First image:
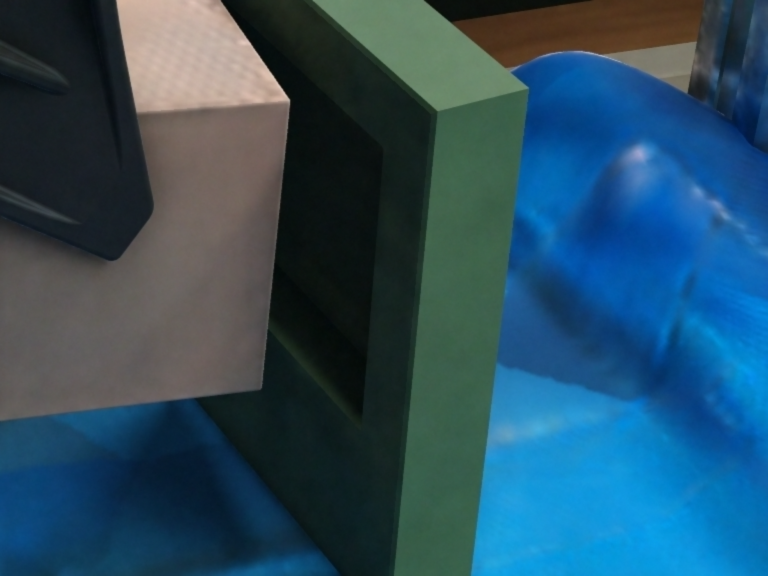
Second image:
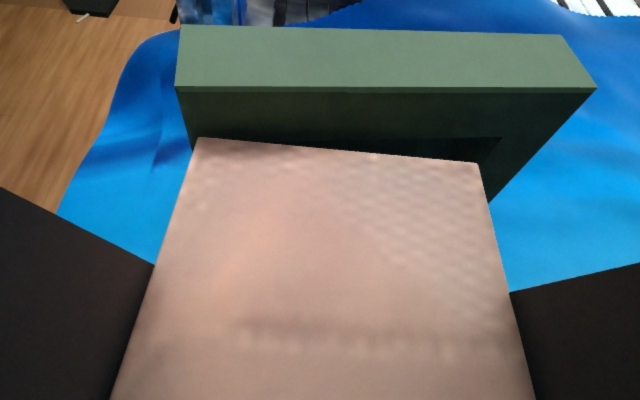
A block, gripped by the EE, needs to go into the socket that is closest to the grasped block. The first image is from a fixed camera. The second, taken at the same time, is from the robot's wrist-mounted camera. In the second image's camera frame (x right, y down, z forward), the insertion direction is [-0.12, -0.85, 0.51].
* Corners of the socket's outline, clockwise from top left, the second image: (252, 141), (503, 136), (418, 245), (259, 255)
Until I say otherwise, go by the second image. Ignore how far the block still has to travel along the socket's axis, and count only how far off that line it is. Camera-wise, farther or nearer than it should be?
Nearer
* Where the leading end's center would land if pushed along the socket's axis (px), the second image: (322, 200)
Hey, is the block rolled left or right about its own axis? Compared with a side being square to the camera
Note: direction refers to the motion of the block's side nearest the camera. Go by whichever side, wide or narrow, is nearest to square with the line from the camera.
Right
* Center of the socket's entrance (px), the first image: (290, 212)
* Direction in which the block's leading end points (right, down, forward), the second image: [0.06, -0.81, 0.58]
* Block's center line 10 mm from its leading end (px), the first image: (174, 175)
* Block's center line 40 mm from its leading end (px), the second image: (316, 389)
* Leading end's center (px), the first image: (226, 170)
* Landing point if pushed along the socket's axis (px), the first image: (262, 161)
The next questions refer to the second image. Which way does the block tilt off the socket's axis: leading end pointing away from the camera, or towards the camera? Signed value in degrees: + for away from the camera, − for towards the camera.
6
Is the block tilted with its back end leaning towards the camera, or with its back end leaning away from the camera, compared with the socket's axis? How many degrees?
Towards, 6°
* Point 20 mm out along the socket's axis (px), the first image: (194, 238)
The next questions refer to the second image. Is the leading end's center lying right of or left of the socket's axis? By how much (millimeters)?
Left, 9.8 mm
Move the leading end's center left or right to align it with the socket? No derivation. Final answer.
Right
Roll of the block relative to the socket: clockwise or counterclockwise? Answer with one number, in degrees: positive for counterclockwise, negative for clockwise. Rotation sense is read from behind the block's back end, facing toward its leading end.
1
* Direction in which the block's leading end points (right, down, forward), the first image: [0.93, -0.10, 0.36]
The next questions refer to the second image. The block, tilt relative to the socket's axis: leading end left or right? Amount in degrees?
Right, 9°
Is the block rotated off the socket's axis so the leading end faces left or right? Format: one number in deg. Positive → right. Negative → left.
9
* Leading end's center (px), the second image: (325, 224)
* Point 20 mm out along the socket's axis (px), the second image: (370, 272)
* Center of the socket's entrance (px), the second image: (358, 207)
